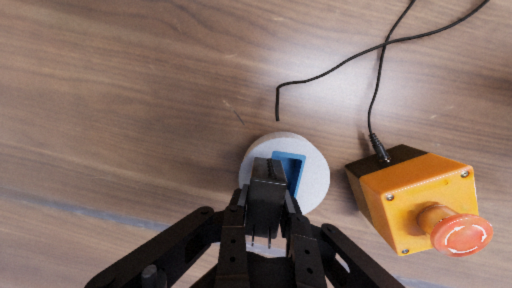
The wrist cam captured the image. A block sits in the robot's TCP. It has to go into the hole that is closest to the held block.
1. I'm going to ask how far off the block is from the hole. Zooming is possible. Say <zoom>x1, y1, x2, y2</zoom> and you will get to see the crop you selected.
<zoom>200, 130, 340, 270</zoom>
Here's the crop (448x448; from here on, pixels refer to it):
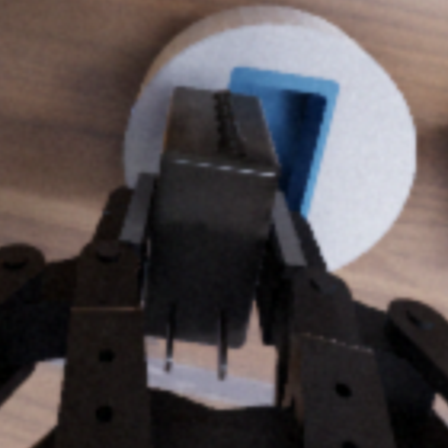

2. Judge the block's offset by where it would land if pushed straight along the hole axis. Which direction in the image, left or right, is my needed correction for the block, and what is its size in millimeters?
Right, 21 mm

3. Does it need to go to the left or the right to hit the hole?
right

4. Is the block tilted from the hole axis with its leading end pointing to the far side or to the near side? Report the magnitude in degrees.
near side, 1 degree

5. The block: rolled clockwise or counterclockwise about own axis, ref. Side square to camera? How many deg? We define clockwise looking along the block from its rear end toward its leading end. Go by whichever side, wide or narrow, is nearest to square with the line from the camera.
clockwise, 8 degrees

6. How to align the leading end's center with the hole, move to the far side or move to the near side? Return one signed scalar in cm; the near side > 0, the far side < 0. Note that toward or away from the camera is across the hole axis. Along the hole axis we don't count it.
-0.5

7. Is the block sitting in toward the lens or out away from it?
in

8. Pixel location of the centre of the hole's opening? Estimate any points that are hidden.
[266, 165]

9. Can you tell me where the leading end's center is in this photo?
[205, 164]

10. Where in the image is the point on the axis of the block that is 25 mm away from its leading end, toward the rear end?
[205, 209]

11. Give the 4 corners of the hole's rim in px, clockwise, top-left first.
[238, 81], [328, 95], [293, 242], [210, 229]

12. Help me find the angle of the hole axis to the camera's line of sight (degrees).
31 degrees

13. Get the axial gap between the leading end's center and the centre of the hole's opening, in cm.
0.5 cm

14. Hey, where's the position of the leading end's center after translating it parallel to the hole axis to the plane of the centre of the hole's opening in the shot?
[205, 158]
